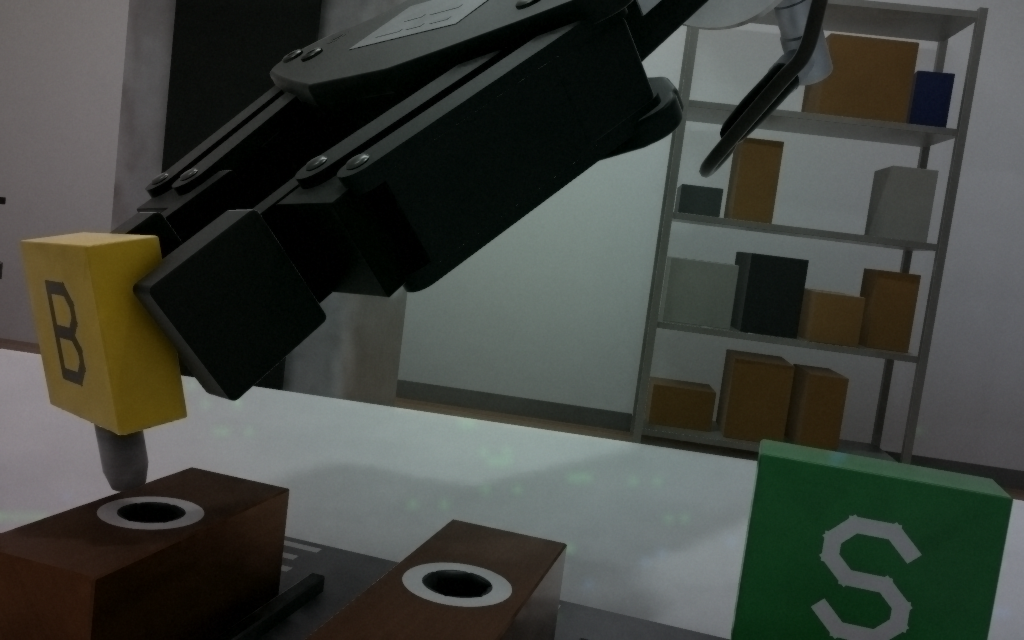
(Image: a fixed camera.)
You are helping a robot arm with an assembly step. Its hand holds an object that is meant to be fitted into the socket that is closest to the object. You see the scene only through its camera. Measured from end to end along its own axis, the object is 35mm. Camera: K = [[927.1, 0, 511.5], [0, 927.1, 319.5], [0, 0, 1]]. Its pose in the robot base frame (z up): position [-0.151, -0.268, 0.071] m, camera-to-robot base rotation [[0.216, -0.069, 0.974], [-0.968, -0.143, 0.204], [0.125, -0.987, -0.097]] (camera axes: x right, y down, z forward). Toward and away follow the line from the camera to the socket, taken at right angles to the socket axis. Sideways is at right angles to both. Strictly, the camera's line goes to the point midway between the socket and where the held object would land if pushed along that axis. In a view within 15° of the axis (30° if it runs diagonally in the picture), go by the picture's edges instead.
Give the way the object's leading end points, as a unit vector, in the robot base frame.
[0.14, -0.18, -0.97]
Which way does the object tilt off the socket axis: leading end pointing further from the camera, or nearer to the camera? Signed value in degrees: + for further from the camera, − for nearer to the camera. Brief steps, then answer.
If it were straight, the object would be seen about 73° from end-on
It's seen about 72° from end-on
Its top leans 73 - 72 = 1° nearer to the camera, so its leading end points further from the camera
Answer: 1
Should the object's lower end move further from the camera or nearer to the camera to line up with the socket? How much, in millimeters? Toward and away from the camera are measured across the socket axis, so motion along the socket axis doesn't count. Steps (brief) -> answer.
Leading end at [129, 486], socket at [151, 512]
Gap along the axis ≈ 3.0 mm
Pushed straight in, it lands at [127, 506]
Its miss has a component of 5.2 px further from the camera
Scale that way ≈ 2.33 px/mm
Offset = 5.2 / 2.33 = 2.2 mm
Answer: 2.2 mm nearer
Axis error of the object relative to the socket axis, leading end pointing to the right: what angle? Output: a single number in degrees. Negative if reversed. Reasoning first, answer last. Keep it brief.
Leading end at [129, 486]
30 mm back along its center line: [91, 275]
If it were straight, that would be at [147, 274]
The difference has a component of 55.6 px to the left
At about 8.02 px/mm, that's 55.6 / 8.02 = 6.9 mm
Its top leans asin(6.9 / 30) = 13° that way, so its leading end points to the right
Answer: 13
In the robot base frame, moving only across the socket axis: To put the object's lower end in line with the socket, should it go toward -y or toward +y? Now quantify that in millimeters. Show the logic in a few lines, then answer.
Move to the right ≈ 3.2 mm, along [0.54, -0.84, 0.00]
Move further from the camera ≈ -2.2 mm, along [0.84, 0.54, 0.00]
y: 3.2 × -0.84 + -2.2 × 0.54 = -3.9 mm
Answer: 3.9 mm -y
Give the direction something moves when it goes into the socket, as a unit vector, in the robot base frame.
[0.00, 0.00, -1.00]
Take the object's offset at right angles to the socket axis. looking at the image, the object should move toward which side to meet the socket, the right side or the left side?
the right side
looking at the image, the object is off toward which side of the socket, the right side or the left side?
the left side
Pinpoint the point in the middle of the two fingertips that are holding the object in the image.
[133, 336]
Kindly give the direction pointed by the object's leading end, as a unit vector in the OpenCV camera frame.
[0.09, 0.98, 0.20]
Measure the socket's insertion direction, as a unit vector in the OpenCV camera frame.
[-0.13, 0.99, 0.10]
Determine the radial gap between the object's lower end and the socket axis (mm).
3.9
